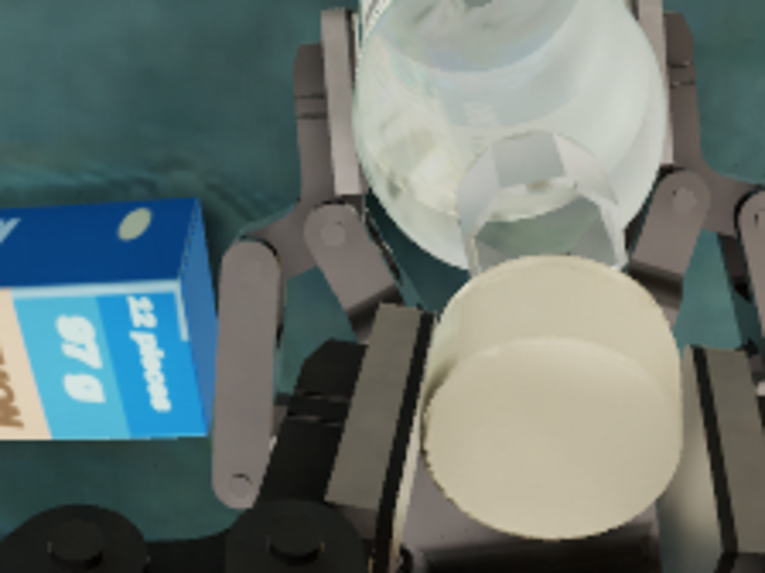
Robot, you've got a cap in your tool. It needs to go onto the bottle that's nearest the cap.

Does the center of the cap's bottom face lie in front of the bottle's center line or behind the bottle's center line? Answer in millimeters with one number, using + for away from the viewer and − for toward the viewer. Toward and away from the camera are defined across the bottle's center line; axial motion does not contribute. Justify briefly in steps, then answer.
Leading end at (553, 354), bottle at (546, 250)
Gap along the axis ≈ 32.1 mm
Pushed straight on, it lands at (521, 228)
Its miss has a component of 27.3 px toward the viewer
Scale that way ≈ 5.7 px/mm
Offset = 27.3 / 5.7 = 4.8 mm
Final answer: -4.8
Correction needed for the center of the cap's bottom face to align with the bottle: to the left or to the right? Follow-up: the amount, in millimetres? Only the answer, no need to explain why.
Right, 2.7 mm
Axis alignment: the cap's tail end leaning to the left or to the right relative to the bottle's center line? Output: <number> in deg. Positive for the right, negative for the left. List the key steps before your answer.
Leading end at (553, 354)
10 mm back along its center line: (551, 402)
If it were straight, that would be at (565, 403)
The difference has a component of 13.5 px to the left
At about 8.44 px/mm, that's 13.5 / 8.44 = 1.6 mm
Its tail end leans asin(1.6 / 10) = 9° that way, so its leading end points to the right
Final answer: -9
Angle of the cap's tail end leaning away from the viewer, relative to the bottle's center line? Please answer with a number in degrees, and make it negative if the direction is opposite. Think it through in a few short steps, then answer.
If it were straight, the cap would be seen about 37° from end-on
It's seen about 35° from end-on
Its tail end leans 37 - 35 = 2° toward the viewer, so its leading end points away from the viewer
Final answer: -2
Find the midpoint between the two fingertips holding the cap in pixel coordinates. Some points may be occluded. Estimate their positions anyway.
(549, 421)
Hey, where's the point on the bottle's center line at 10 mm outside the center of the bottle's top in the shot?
(556, 286)
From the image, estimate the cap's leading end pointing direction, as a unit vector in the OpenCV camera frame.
[0.04, -0.35, 0.94]
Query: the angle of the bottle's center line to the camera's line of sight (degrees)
32 deg
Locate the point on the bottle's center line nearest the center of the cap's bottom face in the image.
(581, 378)
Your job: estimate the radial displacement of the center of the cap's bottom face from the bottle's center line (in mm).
5.5 mm
